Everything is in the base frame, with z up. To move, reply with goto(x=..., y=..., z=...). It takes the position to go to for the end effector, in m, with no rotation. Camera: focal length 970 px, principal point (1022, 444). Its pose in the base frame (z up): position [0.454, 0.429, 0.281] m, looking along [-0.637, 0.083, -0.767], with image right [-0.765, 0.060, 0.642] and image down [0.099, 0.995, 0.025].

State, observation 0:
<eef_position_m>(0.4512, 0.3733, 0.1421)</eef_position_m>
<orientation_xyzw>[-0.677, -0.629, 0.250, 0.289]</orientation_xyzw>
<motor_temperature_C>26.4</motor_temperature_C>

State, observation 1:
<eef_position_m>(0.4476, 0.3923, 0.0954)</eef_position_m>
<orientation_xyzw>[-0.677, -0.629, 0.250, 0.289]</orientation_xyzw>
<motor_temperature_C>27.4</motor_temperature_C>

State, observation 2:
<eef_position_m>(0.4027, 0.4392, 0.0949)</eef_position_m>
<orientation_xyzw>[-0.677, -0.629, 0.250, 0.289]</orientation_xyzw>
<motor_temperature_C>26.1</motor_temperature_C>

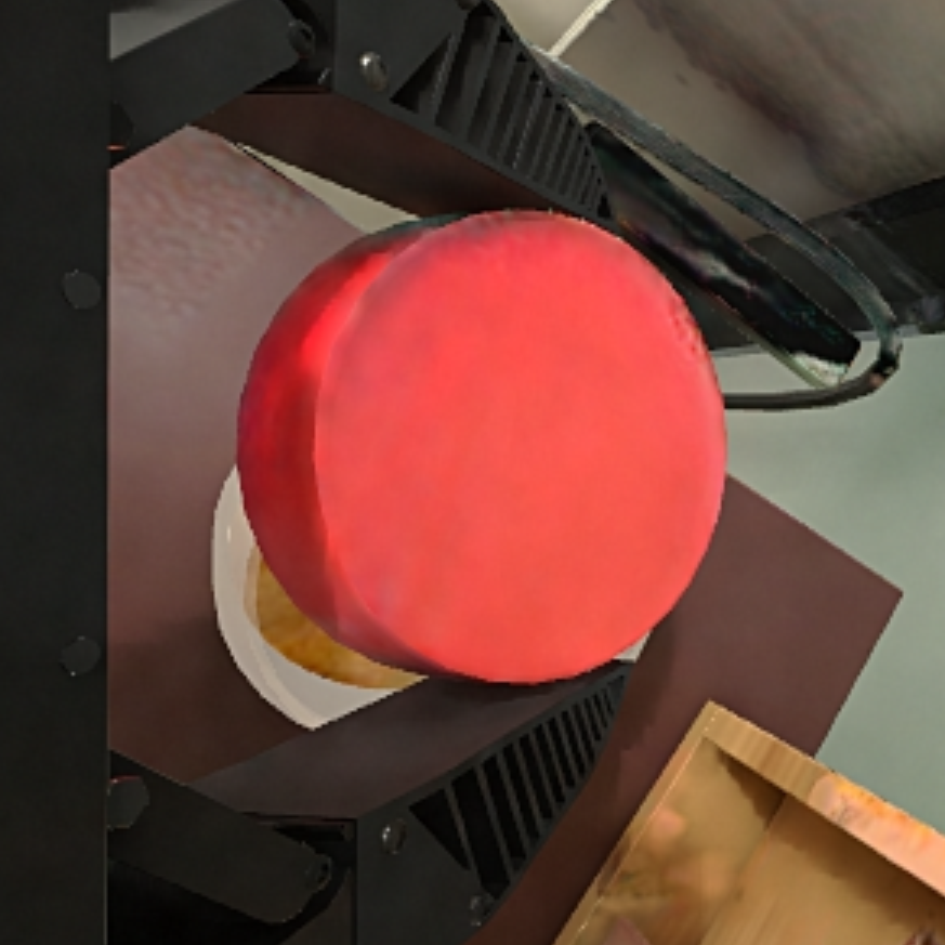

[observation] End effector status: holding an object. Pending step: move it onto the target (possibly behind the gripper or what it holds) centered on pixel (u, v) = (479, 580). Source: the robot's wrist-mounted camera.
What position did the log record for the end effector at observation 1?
(0.4476, 0.3923, 0.0954)
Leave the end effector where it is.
goto(x=0.4027, y=0.4392, z=0.0949)
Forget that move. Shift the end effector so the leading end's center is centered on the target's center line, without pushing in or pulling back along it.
goto(x=0.4043, y=0.4629, z=0.0949)
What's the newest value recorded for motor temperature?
26.1 C
